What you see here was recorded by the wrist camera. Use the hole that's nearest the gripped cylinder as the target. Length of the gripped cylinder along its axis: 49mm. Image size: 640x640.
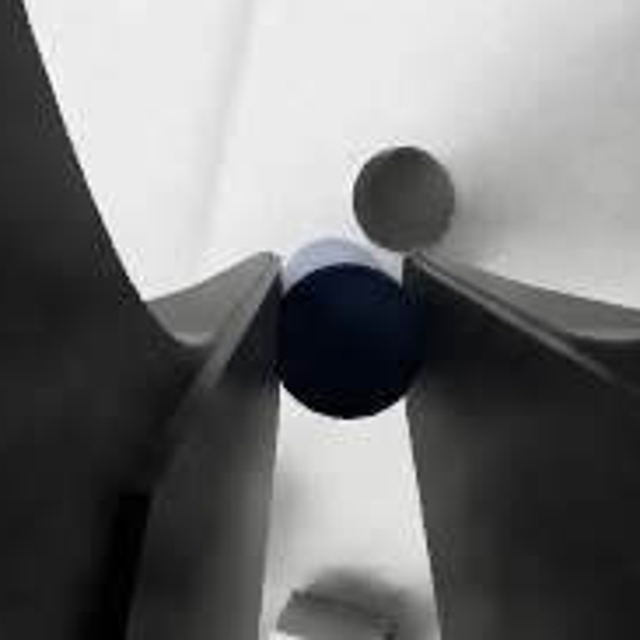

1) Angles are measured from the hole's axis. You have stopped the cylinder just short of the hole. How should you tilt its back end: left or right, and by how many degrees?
Left, 16°
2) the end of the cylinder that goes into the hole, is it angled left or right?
left
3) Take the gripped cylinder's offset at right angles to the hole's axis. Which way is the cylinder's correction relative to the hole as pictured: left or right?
Right
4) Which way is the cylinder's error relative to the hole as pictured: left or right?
Left
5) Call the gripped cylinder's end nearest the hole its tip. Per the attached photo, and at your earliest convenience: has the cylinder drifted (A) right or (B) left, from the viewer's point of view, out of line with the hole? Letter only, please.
B
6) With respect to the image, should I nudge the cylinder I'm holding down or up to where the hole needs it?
up
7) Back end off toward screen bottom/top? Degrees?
Toward screen top, 4°
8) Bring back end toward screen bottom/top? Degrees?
Toward screen bottom, 4°
